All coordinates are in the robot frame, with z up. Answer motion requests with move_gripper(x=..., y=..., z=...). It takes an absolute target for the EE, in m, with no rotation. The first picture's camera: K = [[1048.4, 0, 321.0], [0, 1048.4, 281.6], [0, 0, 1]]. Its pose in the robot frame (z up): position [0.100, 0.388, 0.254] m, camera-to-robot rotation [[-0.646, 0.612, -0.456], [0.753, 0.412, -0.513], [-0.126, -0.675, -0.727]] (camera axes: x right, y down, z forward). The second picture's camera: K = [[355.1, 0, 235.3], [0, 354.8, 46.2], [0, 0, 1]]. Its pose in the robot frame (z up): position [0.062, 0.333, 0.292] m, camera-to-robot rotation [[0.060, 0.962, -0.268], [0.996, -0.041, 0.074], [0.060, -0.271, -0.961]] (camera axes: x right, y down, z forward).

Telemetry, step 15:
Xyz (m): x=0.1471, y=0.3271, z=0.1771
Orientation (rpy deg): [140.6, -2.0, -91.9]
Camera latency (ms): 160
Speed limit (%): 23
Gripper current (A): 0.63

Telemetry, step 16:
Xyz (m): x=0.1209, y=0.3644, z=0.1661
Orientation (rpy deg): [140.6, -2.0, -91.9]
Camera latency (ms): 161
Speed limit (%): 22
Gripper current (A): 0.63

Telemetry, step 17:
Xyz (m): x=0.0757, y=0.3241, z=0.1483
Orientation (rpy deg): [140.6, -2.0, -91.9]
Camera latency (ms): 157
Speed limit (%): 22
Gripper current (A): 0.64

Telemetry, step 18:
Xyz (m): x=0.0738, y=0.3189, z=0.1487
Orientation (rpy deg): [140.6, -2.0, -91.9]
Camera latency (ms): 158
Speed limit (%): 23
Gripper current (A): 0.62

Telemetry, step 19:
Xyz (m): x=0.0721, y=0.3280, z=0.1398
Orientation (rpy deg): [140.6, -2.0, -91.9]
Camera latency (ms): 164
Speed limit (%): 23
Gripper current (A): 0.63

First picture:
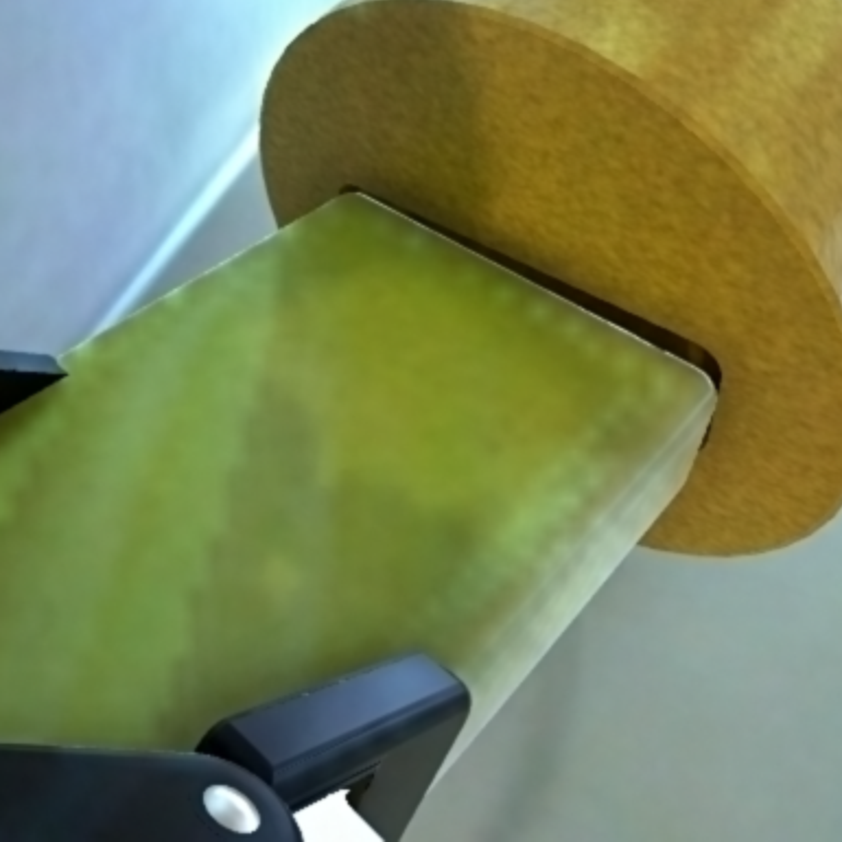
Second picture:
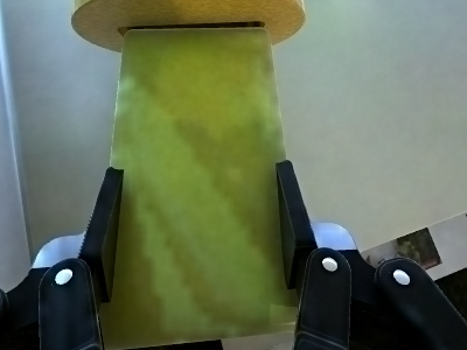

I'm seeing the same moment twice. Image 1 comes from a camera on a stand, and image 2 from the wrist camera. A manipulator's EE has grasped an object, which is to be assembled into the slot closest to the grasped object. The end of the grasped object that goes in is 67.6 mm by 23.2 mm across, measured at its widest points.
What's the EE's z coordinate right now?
0.1398
